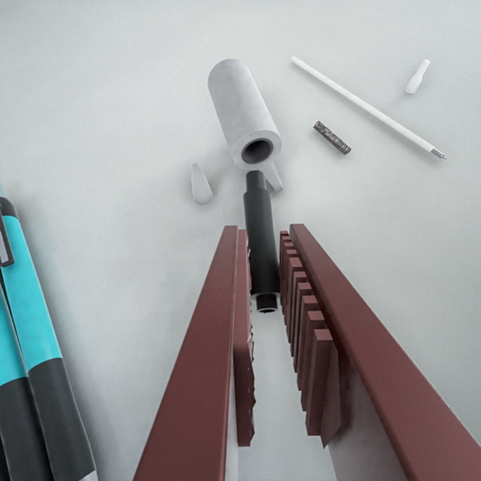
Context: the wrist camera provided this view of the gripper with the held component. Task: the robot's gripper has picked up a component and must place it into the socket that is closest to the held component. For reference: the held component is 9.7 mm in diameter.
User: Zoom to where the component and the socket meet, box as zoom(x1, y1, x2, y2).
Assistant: zoom(170, 90, 360, 280)
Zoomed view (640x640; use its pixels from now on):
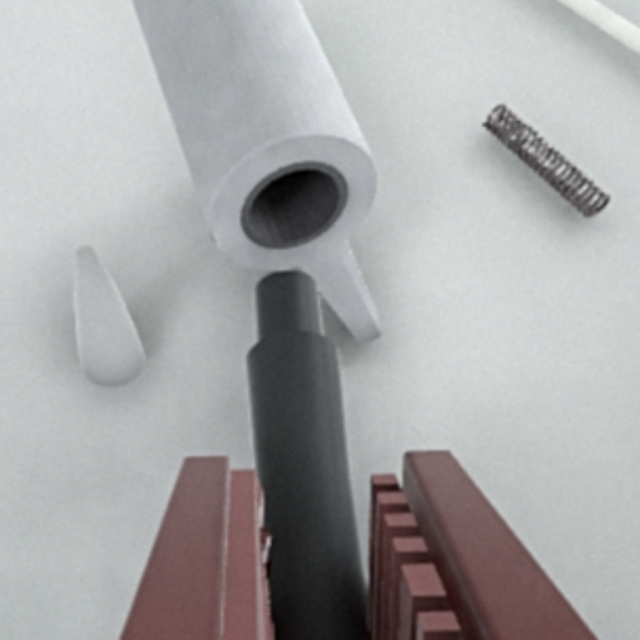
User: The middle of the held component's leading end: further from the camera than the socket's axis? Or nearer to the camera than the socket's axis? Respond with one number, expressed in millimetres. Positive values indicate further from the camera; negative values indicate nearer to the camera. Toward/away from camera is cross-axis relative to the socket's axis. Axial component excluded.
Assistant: 2
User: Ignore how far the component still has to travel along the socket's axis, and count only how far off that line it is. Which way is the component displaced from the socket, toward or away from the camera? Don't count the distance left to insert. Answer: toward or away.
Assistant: away
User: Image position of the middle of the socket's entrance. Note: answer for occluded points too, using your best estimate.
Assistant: (294, 207)
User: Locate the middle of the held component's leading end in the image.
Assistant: (285, 292)
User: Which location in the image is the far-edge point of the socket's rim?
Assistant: (305, 237)
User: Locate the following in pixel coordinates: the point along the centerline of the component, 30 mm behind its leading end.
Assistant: (309, 546)
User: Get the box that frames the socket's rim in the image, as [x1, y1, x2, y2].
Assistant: [248, 168, 340, 243]
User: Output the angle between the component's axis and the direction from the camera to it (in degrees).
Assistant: 50°
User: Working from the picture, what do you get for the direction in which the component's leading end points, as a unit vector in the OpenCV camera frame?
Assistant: [-0.05, -0.89, 0.46]
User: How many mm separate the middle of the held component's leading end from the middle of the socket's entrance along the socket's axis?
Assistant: 8 mm
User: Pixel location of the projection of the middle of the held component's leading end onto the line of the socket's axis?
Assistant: (317, 264)
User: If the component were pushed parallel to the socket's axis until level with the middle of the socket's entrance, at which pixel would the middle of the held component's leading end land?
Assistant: (264, 235)
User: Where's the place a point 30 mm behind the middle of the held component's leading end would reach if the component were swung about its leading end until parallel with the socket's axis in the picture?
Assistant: (377, 536)
